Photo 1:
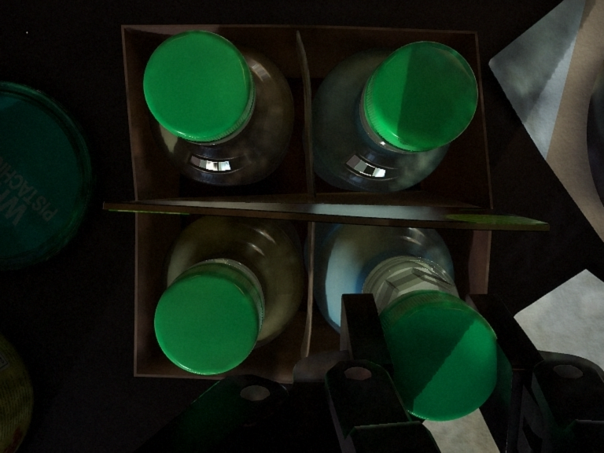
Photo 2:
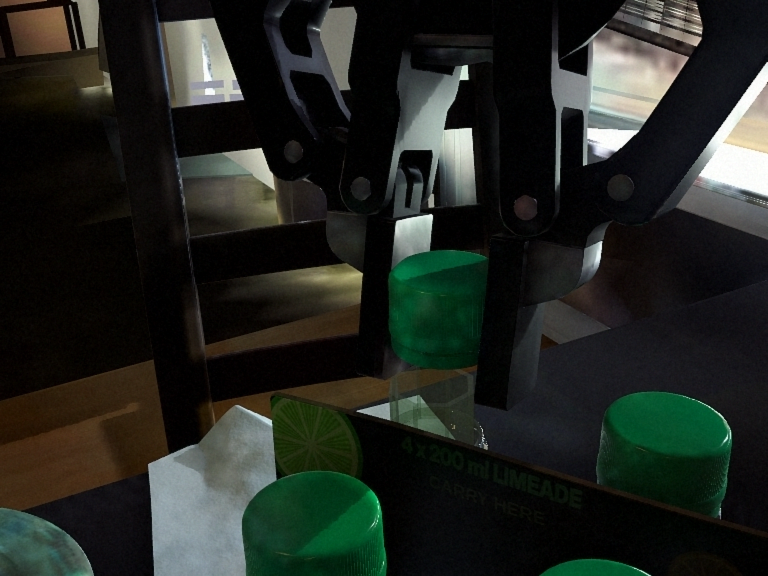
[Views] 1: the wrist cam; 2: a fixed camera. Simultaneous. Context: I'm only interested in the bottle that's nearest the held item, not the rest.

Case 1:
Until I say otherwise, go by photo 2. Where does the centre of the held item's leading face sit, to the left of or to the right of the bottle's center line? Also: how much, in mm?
3.5 mm right

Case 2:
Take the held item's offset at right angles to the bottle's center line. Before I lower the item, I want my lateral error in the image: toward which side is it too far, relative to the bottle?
The right.

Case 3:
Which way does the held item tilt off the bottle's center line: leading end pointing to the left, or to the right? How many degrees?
0°

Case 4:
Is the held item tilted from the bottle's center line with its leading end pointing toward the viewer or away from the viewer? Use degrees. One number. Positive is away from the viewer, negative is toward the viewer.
+1

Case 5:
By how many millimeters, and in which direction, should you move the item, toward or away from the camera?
3.0 mm toward the camera

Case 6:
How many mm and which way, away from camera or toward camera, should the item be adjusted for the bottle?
3.0 mm toward the camera.
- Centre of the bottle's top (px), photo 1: (424, 317)
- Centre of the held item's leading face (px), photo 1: (424, 343)
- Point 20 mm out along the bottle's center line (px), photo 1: (443, 335)
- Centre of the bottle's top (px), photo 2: (431, 384)
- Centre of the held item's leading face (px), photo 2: (445, 342)
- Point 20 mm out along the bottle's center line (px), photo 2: (429, 306)
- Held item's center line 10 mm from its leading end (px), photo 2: (445, 303)
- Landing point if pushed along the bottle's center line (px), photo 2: (446, 377)
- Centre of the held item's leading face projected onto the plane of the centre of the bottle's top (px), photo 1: (416, 334)

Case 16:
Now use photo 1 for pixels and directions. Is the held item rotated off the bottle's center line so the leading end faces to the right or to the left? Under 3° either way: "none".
none
